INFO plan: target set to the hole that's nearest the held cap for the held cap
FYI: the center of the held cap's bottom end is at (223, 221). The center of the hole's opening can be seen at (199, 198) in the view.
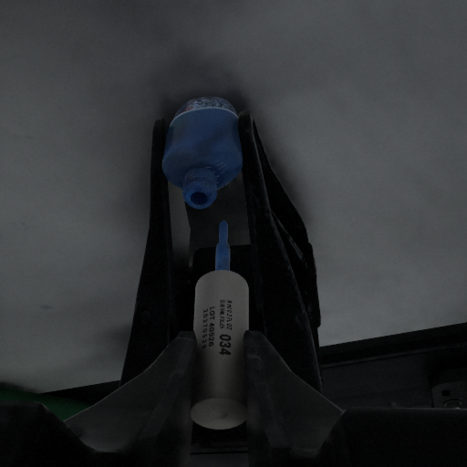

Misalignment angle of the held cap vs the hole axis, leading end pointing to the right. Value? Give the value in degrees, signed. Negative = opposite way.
0
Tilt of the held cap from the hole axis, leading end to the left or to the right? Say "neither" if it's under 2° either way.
neither
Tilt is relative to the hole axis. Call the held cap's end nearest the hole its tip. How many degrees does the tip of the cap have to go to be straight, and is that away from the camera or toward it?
8°, toward the camera
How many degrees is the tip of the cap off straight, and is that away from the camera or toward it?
8°, away from the camera
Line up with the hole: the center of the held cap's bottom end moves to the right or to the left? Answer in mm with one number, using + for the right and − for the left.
-9.4
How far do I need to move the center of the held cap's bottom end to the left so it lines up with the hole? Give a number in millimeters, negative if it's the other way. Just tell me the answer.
9.4
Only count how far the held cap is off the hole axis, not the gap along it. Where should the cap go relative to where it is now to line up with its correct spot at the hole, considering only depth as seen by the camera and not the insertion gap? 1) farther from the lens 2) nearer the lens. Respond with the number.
2
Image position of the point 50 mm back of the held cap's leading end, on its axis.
(221, 327)
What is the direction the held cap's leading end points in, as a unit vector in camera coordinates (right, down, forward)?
[0.00, -0.63, 0.77]
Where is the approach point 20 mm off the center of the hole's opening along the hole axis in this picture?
(195, 238)
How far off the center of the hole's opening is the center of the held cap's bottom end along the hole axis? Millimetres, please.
5.8 mm
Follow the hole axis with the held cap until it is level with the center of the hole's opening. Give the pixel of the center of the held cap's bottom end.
(223, 210)
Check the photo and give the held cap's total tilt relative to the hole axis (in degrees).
8°
